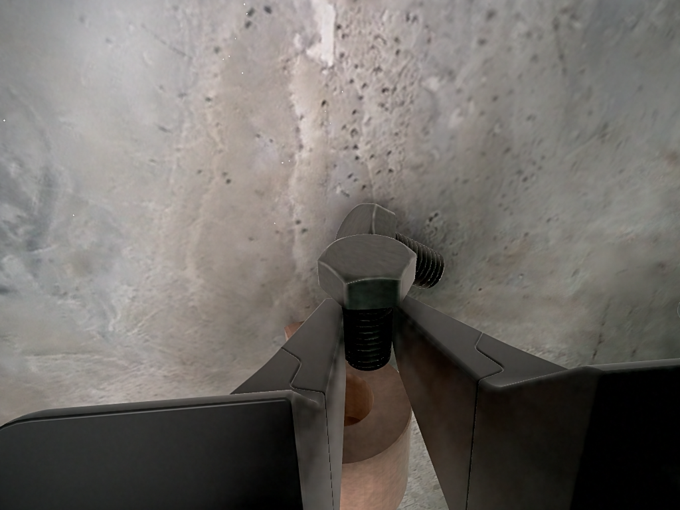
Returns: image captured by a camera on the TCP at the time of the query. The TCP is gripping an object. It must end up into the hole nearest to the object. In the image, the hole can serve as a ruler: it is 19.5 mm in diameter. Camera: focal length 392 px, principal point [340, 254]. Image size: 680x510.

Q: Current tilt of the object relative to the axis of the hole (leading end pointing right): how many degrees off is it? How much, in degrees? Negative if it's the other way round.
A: -1

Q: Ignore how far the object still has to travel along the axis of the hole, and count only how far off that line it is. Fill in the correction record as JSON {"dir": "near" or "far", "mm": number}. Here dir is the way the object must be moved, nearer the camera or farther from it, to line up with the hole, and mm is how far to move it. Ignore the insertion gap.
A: {"dir": "near", "mm": 3.0}

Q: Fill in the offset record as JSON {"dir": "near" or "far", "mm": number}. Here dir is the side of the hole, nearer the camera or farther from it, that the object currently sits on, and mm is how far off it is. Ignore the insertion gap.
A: {"dir": "far", "mm": 3.0}

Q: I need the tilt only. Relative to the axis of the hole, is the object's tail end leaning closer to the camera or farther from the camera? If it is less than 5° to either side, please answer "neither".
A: neither

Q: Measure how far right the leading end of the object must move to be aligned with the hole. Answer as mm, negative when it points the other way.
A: -8.2

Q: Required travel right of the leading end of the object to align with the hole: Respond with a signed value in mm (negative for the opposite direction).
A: -8.2
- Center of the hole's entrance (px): [341, 398]
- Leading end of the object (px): [367, 355]
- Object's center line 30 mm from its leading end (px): [368, 266]
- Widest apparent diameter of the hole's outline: 66 px
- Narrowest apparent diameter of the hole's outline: 53 px
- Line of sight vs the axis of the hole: 41°
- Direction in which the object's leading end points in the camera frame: [0.03, 0.86, 0.50]
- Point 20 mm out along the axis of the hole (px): [337, 347]

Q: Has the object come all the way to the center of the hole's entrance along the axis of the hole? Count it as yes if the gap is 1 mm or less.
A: No
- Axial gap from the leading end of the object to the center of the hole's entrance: 13.8 mm
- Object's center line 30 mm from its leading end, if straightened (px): [366, 265]
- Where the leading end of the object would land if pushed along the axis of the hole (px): [368, 389]
